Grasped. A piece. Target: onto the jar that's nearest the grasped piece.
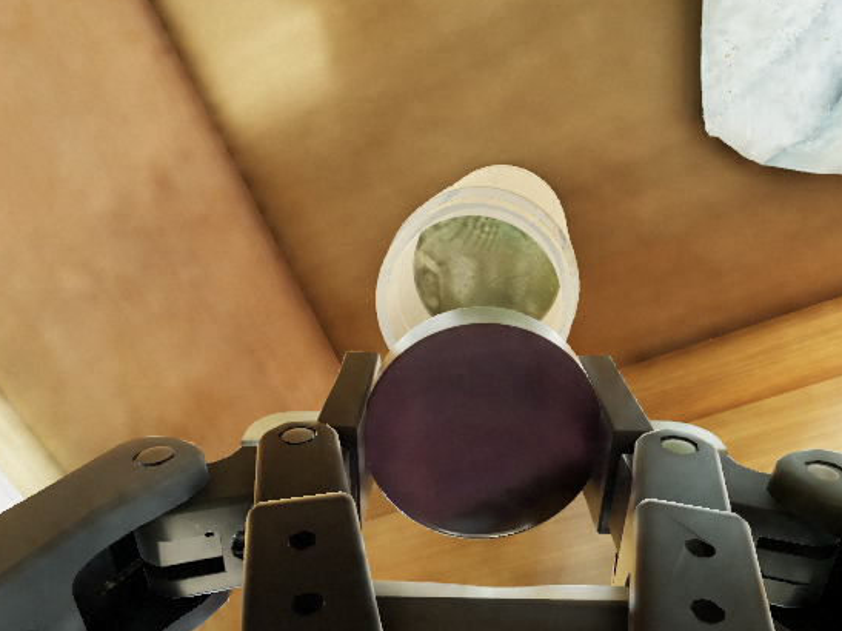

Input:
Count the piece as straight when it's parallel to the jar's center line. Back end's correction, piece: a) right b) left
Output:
b

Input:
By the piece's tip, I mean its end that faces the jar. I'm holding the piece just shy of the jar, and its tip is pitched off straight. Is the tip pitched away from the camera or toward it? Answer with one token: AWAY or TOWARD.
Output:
AWAY

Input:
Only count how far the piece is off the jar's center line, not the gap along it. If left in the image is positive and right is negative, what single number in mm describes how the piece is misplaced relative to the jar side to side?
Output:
-6.3 mm

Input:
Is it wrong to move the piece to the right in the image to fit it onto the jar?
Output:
Yes

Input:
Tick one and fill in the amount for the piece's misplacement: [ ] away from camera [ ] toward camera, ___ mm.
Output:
Away from camera, 19.1 mm
